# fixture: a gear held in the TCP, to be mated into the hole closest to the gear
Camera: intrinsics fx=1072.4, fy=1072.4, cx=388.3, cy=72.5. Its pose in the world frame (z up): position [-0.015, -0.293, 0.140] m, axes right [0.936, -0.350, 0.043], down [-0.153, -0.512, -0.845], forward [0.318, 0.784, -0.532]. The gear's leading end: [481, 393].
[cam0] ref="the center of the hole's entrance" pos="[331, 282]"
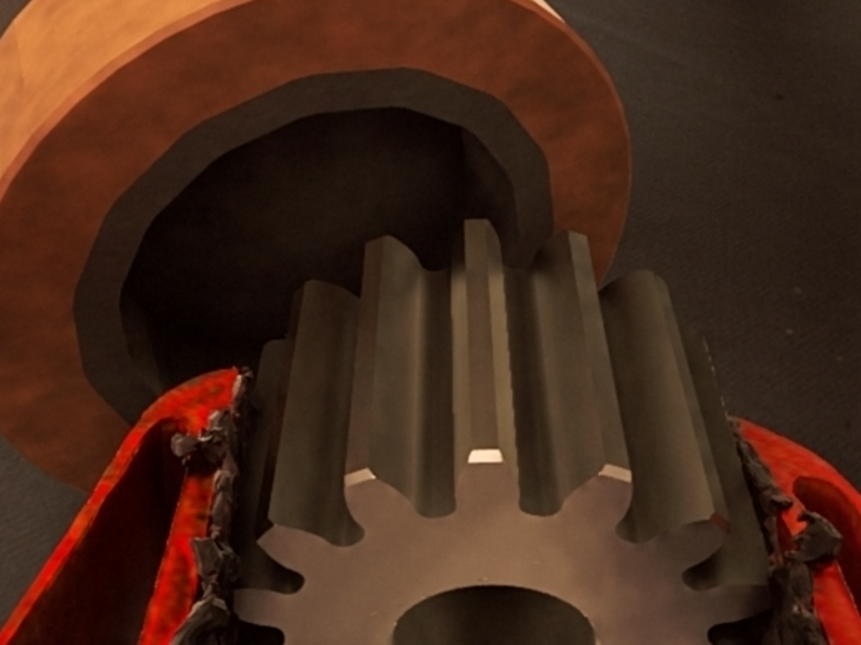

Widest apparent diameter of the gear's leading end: 448 px
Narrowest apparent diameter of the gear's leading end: 320 px
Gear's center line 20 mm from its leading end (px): [490, 587]
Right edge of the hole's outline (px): [513, 185]
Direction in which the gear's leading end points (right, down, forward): [0.04, -0.51, 0.86]
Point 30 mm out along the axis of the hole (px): [438, 514]
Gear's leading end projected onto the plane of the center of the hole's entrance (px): [404, 256]
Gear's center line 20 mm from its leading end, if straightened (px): [586, 579]
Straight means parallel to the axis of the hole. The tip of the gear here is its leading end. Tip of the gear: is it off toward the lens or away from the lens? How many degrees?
Away from the lens, 10°
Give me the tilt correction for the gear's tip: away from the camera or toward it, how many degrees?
Toward the camera, 10°
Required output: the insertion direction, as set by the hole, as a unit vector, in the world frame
[0.00, 1.00, 0.00]
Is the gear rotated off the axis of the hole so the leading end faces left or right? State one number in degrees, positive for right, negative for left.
21
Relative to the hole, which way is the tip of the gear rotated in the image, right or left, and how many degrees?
Right, 21 degrees
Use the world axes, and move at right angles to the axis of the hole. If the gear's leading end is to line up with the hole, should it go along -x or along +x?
-x
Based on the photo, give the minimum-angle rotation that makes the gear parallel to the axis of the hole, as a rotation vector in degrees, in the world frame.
[2, 0, 23]
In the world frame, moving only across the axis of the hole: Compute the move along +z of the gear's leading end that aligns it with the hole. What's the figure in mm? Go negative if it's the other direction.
-1.4
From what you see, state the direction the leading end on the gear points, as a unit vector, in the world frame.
[0.39, 0.92, -0.03]
